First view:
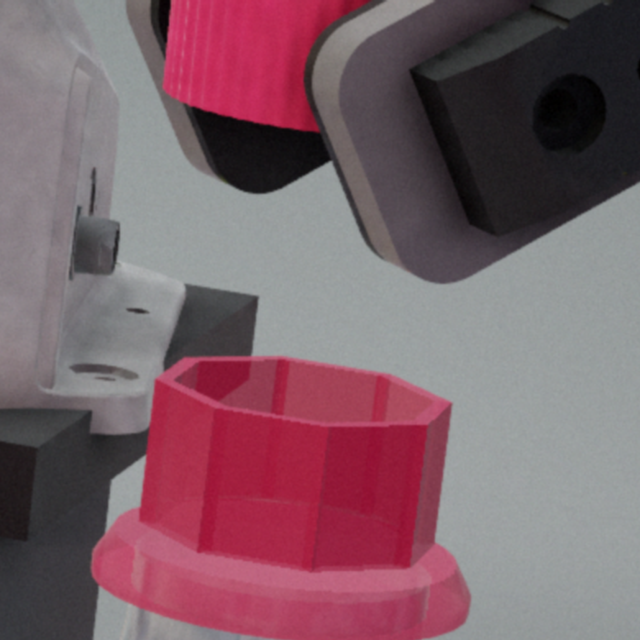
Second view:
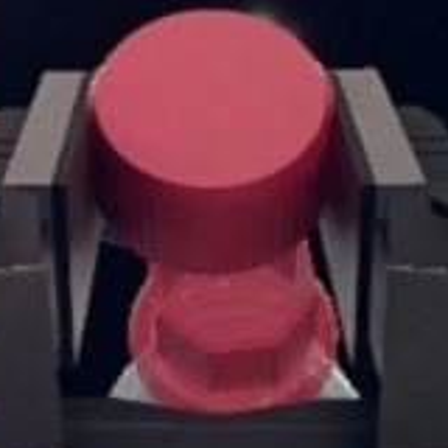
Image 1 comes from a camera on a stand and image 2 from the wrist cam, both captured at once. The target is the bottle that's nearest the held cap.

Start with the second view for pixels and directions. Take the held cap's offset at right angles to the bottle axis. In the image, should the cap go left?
No

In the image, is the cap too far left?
Yes
